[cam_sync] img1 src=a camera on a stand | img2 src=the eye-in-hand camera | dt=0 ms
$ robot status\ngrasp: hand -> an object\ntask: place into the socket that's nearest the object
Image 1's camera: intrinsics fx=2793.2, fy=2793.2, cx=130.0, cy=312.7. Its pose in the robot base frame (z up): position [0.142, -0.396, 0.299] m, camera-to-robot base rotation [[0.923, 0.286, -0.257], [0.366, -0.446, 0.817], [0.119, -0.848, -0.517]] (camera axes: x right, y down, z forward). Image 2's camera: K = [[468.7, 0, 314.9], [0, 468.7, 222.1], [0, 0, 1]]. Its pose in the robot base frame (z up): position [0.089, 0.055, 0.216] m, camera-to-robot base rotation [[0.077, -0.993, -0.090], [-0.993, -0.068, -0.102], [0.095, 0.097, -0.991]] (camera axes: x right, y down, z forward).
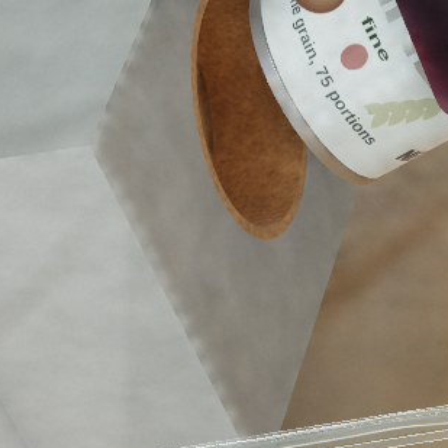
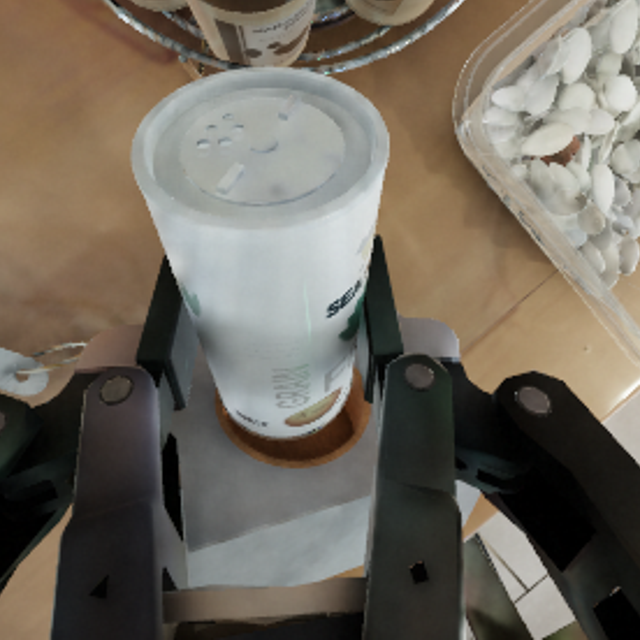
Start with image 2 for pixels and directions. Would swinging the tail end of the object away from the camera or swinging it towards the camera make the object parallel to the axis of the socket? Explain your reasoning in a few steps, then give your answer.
If it were straight, the object would be seen about 42° from end-on
It's seen about 24° from end-on
Its tail end leans 42 - 24 = 18° towards the camera, so its leading end points away from the camera
Final answer: Away
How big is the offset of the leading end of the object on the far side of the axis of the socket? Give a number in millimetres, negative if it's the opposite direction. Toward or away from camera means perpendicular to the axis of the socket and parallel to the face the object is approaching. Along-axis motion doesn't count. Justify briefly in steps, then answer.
Image 2: leading end at [285, 370], socket at [293, 393]
Image 1: leading end at [315, 84], socket at [251, 103]
Let g be the gap along the axis, d the offset away from image 2's camera, and s the offset to the right in image 2
s ≈ -3.6 mm
In image 2 it looks 6.5 mm out along the axis: 0.64 g + 0.77 d + 0.01 s = 6.5
In image 1 it looks 11.8 mm out along the axis: 0.91 g + 0.09 d - 0.39 s = 11.8
Solving: g = 11.5 mm, d = -1.1 mm
Final answer: -1.1
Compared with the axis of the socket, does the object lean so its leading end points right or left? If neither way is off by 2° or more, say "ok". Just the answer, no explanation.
Right
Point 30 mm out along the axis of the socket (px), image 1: [405, 80]
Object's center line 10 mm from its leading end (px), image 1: [360, 58]
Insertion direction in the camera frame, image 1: [-0.89, 0.10, 0.45]
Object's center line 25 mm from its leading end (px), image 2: [281, 330]
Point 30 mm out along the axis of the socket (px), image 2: [302, 324]
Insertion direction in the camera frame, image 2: [-0.11, 0.86, 0.50]
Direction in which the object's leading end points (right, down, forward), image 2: [-0.01, 0.66, 0.75]
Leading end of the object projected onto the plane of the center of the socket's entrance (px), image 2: [282, 395]
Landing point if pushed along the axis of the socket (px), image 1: [257, 92]
